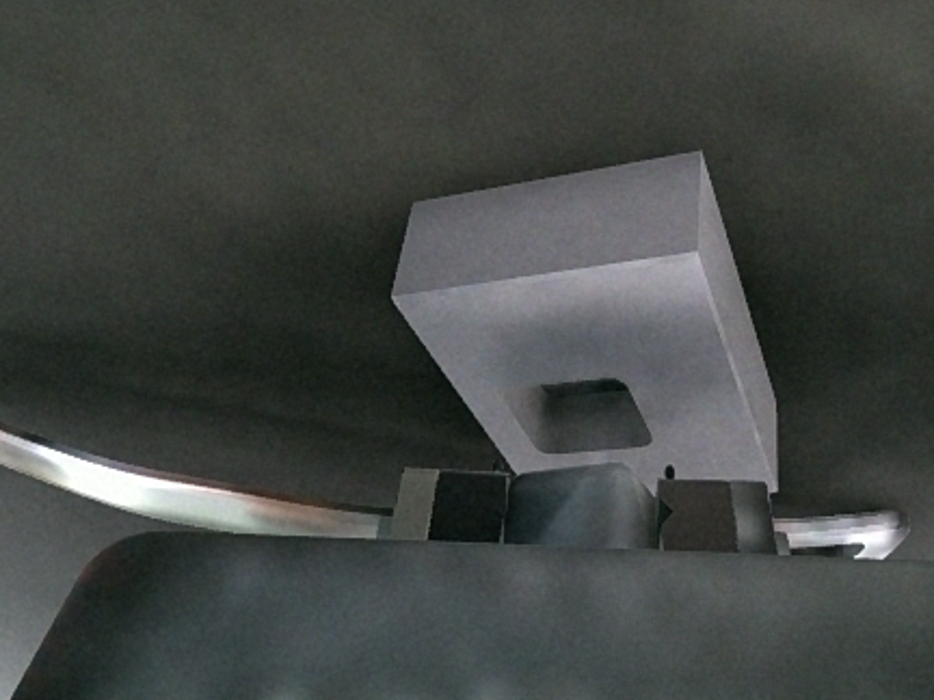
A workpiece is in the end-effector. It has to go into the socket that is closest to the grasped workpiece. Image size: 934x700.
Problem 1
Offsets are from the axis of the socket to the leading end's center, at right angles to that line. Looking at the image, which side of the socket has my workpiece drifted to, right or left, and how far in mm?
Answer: Right, 2.1 mm
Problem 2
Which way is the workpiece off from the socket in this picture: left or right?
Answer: right
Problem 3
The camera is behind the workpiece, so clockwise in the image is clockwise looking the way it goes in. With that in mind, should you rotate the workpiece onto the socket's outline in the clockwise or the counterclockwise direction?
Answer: Rotate it in the clockwise direction.
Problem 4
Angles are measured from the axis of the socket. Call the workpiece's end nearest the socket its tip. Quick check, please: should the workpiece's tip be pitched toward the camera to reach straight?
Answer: No
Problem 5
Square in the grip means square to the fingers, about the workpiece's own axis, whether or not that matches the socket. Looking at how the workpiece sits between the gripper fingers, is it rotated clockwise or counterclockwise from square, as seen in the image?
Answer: Counterclockwise
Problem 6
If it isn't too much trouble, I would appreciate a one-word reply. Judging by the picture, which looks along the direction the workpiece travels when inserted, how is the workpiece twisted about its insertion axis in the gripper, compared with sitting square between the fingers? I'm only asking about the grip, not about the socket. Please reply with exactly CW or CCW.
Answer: CCW
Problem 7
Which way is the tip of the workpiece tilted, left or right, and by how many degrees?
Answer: Left, 3 degrees
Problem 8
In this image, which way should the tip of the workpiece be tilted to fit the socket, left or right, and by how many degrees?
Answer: Right, 3 degrees
